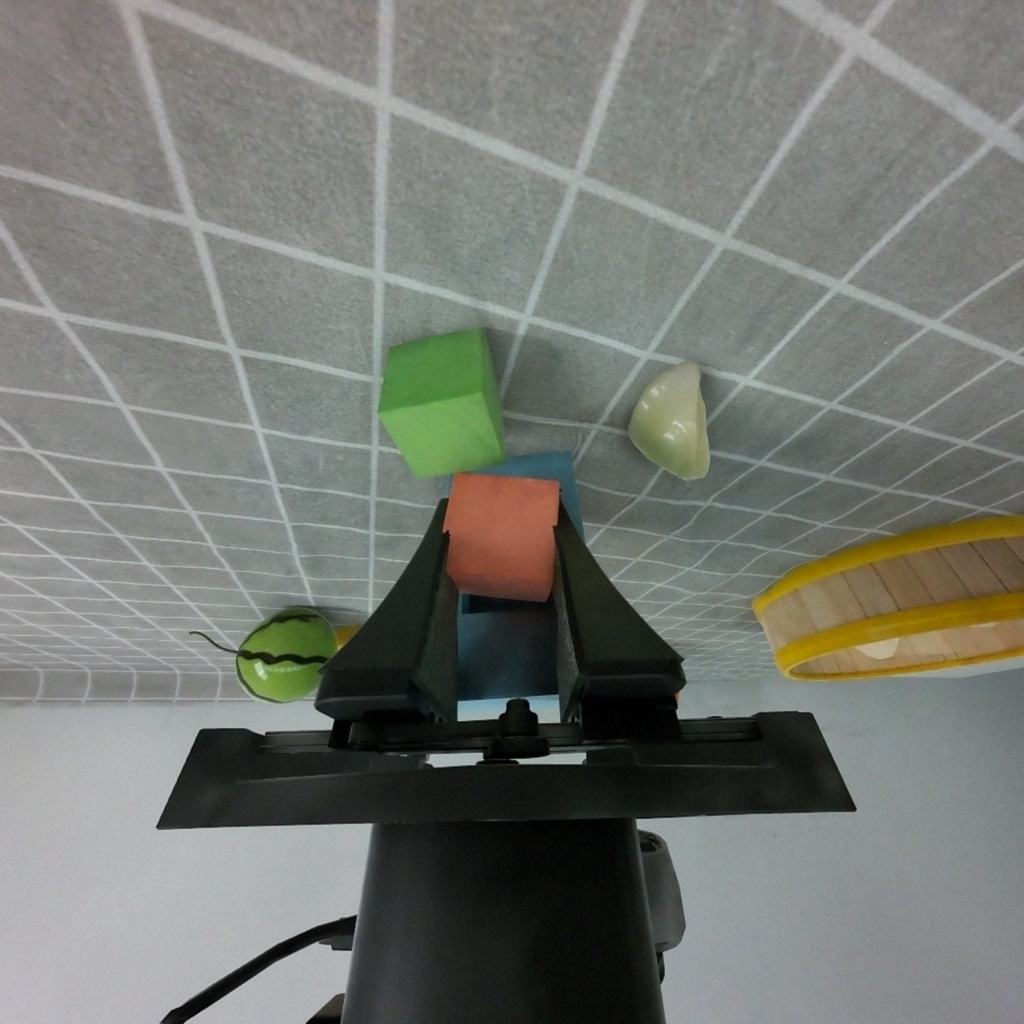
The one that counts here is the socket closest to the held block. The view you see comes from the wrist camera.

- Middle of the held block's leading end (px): [504, 555]
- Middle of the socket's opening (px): [507, 567]
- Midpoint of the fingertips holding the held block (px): [502, 510]
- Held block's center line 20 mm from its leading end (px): [502, 538]
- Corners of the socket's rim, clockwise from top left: [464, 534], [549, 524], [558, 606], [461, 615]
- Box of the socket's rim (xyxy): [461, 524, 558, 615]
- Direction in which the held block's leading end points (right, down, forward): [0.02, 0.39, 0.92]
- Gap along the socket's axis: 6.0 mm
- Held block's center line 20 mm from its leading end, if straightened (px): [495, 529]
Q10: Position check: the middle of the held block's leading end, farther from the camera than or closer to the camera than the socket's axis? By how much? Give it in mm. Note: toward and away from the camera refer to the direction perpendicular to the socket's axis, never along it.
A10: 2.5 mm farther
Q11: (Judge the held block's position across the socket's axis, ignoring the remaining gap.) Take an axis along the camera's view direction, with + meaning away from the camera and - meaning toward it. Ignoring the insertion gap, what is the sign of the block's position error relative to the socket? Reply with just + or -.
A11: +
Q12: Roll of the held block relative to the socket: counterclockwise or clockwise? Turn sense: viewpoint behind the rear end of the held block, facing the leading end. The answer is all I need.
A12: Clockwise
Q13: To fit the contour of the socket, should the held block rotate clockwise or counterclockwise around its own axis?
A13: Counterclockwise
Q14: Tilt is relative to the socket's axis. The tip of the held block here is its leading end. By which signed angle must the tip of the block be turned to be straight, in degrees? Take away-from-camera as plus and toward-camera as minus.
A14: -12°
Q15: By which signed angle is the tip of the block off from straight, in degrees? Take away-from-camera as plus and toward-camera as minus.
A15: +12°
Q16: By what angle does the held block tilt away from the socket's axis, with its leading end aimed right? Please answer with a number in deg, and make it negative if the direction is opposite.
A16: -4
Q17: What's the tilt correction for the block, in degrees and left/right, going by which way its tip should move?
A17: 4° right
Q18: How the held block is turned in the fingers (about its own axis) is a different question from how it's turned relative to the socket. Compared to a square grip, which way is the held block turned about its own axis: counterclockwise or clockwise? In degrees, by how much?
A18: 8° clockwise
